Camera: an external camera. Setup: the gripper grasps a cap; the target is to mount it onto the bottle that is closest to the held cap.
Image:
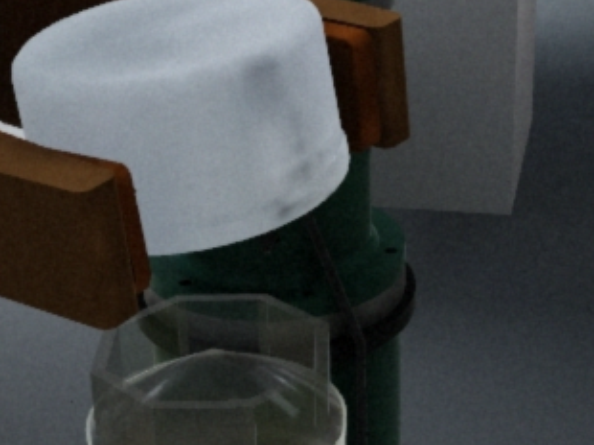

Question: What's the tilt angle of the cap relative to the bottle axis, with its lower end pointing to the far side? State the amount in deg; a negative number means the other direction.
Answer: 1

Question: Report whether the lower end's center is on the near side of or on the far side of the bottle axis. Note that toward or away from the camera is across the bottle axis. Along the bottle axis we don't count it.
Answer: far side

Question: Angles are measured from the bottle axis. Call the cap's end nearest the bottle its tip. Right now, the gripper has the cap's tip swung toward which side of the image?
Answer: Right

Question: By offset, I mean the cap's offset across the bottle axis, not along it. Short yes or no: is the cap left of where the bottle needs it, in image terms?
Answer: Yes
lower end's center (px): [195, 185]
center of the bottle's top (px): [213, 347]
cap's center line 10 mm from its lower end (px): [176, 89]
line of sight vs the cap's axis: 67°
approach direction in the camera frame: [0.02, 0.91, 0.41]
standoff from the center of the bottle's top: 17 mm
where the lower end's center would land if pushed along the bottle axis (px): [205, 340]
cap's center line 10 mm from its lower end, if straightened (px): [189, 87]
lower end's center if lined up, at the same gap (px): [204, 190]
